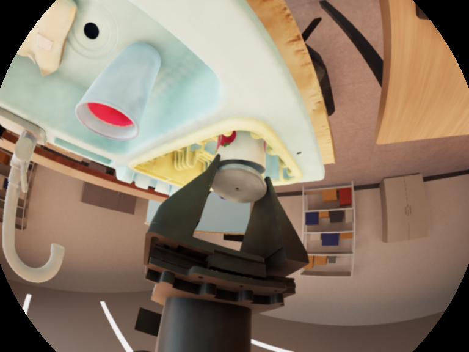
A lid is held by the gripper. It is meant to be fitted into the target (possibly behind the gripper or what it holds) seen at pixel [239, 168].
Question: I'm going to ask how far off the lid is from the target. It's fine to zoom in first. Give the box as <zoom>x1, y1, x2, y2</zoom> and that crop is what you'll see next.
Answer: <zoom>190, 130, 290, 230</zoom>
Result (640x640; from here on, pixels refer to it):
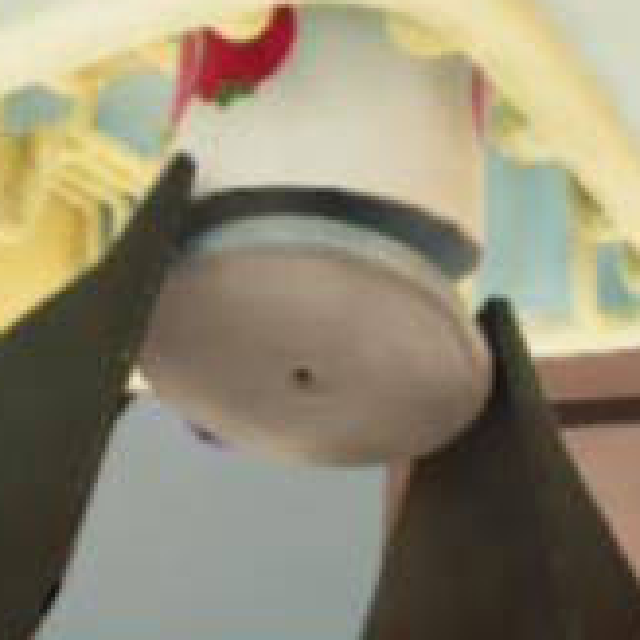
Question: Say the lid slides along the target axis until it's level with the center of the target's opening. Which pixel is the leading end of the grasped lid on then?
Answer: [320, 235]
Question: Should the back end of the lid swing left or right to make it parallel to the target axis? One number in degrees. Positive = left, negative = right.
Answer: -6
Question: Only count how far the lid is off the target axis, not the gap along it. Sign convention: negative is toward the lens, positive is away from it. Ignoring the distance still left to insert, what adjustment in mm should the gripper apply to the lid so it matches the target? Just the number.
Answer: 4.9
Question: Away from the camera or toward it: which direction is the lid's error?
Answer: Toward the camera.
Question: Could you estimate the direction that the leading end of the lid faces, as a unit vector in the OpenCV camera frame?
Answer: [0.17, -0.76, 0.62]
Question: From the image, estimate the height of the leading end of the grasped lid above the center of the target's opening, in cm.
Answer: 1.24
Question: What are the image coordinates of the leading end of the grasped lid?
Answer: [314, 326]
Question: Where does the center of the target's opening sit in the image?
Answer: [317, 248]
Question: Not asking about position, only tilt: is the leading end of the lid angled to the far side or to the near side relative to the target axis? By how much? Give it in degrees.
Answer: 22 deg to the far side
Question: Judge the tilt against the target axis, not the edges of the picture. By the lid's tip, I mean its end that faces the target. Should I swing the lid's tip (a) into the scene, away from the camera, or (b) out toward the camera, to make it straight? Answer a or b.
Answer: b
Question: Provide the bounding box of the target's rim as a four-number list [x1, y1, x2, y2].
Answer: [163, 186, 472, 295]
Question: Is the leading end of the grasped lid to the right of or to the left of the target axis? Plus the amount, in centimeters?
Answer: 0.03 cm right
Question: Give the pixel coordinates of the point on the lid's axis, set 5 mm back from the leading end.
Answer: [307, 358]
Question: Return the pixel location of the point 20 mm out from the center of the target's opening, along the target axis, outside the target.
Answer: [306, 392]
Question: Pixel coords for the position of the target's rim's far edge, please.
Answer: [314, 295]
